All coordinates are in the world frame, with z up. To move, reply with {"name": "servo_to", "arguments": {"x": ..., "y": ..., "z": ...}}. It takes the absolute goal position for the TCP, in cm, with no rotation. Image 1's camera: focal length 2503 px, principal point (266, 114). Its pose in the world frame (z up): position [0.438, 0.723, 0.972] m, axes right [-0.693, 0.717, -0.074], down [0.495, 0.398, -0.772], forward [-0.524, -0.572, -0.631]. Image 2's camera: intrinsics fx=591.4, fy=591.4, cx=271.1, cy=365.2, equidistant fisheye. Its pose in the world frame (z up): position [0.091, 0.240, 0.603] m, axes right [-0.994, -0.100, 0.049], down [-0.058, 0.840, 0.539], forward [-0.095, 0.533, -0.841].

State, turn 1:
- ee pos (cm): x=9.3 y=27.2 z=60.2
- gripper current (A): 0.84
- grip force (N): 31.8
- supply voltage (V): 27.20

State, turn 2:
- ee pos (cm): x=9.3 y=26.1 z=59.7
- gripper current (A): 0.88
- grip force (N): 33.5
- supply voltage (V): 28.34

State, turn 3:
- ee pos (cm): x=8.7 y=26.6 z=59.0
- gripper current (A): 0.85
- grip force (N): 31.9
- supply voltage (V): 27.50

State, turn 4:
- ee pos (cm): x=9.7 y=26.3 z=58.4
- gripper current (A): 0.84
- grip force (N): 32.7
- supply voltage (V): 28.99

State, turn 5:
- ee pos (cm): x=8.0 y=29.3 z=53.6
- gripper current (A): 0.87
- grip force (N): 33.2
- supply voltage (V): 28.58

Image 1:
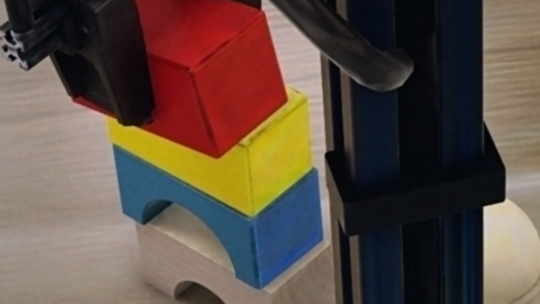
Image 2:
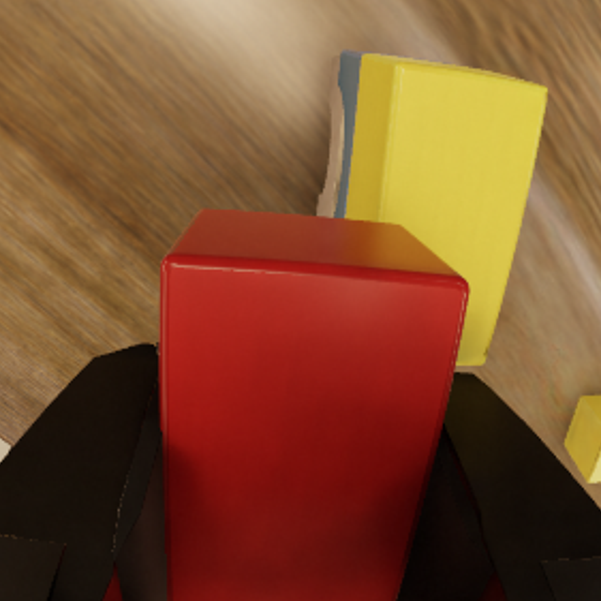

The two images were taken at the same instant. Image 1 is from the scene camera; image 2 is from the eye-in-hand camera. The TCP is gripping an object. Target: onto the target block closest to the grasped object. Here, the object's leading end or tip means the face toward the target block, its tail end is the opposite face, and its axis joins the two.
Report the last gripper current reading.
0.87 A
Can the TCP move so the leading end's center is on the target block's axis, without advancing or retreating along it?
{"name": "servo_to", "arguments": {"x": 5.0, "y": 26.9, "z": 53.6}}
